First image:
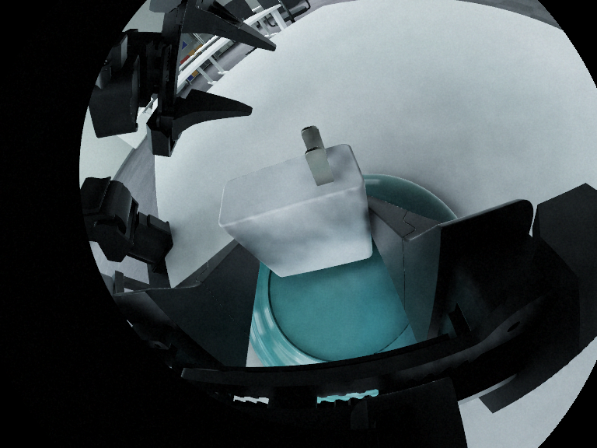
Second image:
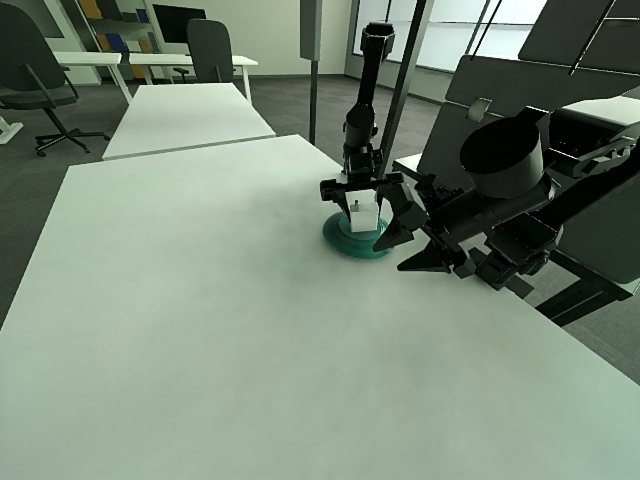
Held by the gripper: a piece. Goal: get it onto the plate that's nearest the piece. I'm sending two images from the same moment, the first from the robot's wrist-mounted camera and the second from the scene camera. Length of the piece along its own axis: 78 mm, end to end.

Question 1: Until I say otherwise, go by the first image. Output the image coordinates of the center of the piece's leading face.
(321, 249)

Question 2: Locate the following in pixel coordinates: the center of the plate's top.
(339, 277)

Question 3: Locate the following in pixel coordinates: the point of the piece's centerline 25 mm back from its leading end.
(310, 229)

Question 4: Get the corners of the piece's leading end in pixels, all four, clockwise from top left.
(276, 241), (363, 219), (373, 257), (277, 278)

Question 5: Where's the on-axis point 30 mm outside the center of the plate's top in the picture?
(320, 264)

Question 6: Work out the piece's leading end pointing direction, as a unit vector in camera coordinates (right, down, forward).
[0.32, 0.51, 0.80]

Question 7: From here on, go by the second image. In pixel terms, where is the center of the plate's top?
(359, 225)

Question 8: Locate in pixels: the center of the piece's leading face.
(363, 227)

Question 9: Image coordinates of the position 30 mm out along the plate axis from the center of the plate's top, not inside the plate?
(361, 215)

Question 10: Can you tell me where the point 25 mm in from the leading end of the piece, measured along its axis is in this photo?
(363, 219)

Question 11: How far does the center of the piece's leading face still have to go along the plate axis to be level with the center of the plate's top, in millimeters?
9 mm

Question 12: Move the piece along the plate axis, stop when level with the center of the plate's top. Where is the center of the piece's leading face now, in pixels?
(362, 230)

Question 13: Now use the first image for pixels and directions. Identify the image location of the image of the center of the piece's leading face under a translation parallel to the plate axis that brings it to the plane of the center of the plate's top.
(327, 253)

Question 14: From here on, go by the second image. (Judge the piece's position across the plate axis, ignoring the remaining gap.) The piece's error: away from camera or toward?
Toward the camera.

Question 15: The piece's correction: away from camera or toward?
Away from the camera.

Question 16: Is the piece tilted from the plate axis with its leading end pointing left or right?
right

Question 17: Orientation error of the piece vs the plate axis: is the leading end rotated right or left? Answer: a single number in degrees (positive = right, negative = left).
9

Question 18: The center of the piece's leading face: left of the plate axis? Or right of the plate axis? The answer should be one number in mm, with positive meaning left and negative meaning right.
-10

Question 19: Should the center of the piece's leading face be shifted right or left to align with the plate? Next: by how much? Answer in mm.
10 mm left

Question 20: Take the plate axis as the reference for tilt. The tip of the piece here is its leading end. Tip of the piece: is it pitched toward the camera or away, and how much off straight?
Away, 7°

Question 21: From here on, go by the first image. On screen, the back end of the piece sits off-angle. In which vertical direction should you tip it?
Down

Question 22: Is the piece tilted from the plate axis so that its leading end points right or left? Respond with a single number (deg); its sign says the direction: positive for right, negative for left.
-10

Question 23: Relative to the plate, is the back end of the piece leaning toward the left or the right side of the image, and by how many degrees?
Toward the right side, 10 degrees
